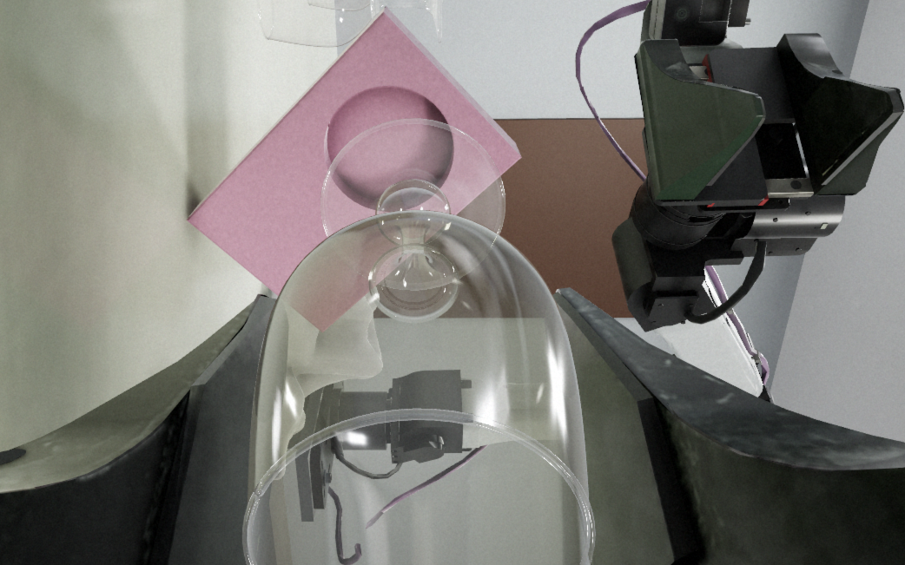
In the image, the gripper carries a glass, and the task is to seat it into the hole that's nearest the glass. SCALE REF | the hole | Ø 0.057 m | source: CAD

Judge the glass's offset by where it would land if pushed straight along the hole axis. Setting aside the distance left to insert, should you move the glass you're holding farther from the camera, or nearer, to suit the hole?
Farther
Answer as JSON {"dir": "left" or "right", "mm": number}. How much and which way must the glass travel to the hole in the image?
{"dir": "left", "mm": 10}
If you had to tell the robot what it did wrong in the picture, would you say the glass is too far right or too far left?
I'd say it's too far right.
